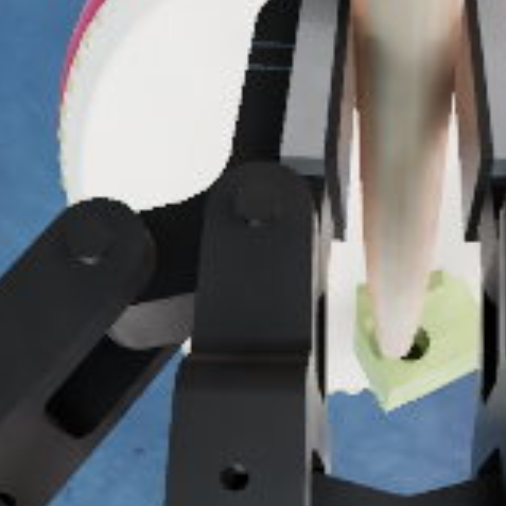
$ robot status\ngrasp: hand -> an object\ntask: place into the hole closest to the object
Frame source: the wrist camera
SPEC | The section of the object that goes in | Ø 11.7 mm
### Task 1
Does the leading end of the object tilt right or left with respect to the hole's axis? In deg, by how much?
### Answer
Right, 4°
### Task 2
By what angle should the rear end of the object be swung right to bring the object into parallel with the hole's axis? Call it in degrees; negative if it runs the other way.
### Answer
4
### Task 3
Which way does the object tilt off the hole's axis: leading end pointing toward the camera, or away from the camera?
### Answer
Toward
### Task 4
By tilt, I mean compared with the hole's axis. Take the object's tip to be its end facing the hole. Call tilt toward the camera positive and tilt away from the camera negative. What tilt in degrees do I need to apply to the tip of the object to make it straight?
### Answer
-2°
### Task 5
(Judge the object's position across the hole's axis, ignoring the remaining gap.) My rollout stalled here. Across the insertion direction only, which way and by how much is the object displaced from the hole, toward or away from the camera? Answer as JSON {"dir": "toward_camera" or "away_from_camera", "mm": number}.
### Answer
{"dir": "toward_camera", "mm": 3}
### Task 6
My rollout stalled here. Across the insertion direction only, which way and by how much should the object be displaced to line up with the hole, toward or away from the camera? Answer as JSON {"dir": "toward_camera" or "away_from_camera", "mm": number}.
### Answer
{"dir": "away_from_camera", "mm": 3}
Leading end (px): (394, 344)
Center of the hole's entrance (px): (408, 341)
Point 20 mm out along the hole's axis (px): (415, 320)
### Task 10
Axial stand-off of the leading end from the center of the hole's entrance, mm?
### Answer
Can't tell exactly at this size: about 0 to 9 mm. A closer look would settle it.
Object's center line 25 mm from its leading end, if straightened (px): (401, 317)
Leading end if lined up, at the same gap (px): (409, 338)
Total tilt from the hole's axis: 4°
